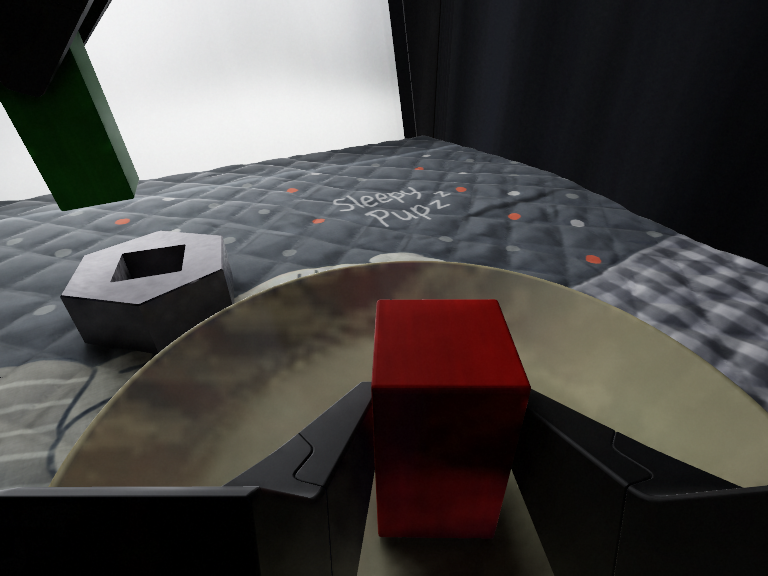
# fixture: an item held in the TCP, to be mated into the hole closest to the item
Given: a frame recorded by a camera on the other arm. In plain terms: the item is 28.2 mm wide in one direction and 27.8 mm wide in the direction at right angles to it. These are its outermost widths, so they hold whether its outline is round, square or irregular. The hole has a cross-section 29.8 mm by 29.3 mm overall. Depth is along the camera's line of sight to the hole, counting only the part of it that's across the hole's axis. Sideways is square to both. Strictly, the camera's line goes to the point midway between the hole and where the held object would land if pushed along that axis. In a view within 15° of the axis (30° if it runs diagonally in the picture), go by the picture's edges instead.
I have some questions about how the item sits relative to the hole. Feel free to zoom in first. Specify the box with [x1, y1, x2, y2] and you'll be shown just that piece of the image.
[0, 0, 320, 320]
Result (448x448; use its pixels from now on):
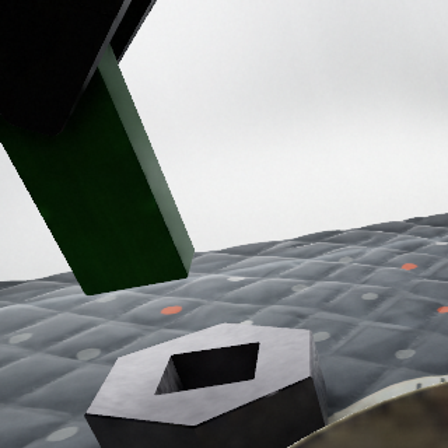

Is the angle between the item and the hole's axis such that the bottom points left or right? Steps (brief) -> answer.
Bottom at [145, 272]
30 mm back along its center line: [99, 175]
If it were straight, that would be at [105, 174]
The difference has a component of 6.6 px left
At about 4.04 px/mm, that's 6.6 / 4.04 = 1.6 mm
Its tail end leans asin(1.6 / 30) = 3° that way, so its bottom points right
Final answer: right

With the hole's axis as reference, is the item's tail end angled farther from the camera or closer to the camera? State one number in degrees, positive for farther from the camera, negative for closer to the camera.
0

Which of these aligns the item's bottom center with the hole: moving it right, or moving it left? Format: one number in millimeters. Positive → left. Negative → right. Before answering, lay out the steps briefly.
Bottom at [145, 272], hole at [211, 366]
Gap along the axis ≈ 31.7 mm
Pushed straight in, it lands at [180, 358]
Its miss has a component of 26.2 px left
Scale that way ≈ 3.26 px/mm
Offset = 26.2 / 3.26 = 8.0 mm
Final answer: -8.0

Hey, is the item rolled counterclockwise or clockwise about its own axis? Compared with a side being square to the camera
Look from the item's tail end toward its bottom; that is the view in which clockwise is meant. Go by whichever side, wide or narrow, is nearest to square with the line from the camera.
clockwise

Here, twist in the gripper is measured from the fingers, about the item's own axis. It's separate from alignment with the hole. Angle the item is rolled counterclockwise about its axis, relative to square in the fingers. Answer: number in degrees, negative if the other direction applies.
-1

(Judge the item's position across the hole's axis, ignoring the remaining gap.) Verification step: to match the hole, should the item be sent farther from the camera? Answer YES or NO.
NO

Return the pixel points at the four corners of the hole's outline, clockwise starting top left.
[171, 354], [260, 341], [254, 379], [153, 395]

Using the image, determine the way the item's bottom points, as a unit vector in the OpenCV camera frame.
[0.05, 0.82, 0.58]

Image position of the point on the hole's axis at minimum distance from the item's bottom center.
[178, 278]
